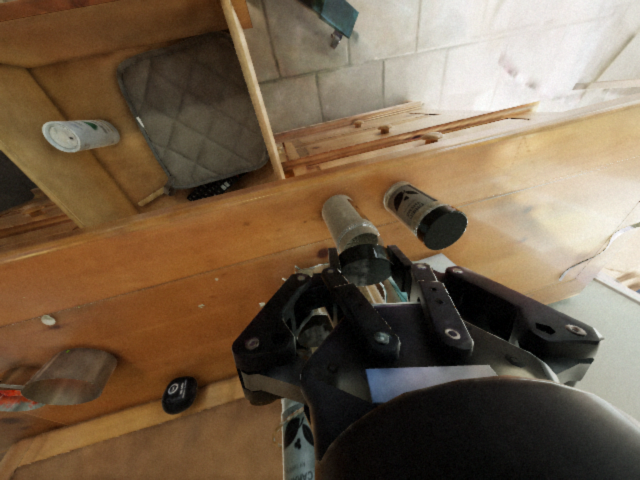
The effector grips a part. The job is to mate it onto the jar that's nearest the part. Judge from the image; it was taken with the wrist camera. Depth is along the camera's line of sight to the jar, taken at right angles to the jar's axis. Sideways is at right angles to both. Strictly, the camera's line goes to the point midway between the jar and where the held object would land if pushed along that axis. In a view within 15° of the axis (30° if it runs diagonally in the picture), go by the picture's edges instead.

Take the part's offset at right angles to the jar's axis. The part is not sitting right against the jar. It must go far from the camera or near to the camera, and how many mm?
Far from the camera, by 11 mm.
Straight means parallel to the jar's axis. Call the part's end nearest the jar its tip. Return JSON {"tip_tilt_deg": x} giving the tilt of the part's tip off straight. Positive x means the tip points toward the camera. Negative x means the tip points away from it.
{"tip_tilt_deg": 10}
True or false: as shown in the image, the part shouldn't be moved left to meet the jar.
True
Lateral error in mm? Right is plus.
-4 mm
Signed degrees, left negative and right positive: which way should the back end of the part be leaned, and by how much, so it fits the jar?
+17°
